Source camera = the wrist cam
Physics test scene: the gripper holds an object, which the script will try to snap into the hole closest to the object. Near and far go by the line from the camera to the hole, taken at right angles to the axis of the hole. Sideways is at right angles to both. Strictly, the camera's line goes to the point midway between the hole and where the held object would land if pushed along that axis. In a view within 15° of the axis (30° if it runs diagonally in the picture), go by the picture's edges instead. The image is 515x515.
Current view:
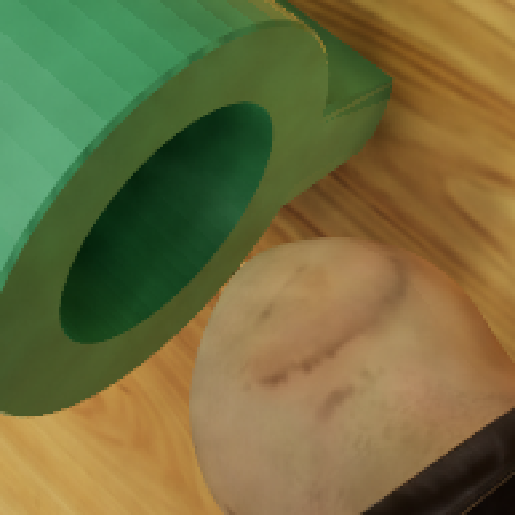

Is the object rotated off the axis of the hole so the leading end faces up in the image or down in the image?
Up
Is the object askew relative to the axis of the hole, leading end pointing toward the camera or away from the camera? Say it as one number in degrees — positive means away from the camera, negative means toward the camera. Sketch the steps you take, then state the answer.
If it were straight, the object would be seen about 71° from end-on
It's seen about 62° from end-on
Its rear end leans 71 - 62 = 9° toward the camera, so its leading end points away from the camera
=> 9
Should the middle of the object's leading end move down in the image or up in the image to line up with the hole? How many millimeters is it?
2.2 mm down
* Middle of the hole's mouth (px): (173, 223)
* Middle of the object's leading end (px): (253, 266)
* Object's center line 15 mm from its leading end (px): (330, 375)
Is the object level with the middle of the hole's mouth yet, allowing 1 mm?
No
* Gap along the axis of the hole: 10.6 mm
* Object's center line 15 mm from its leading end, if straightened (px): (357, 358)
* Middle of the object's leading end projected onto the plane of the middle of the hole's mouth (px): (185, 207)
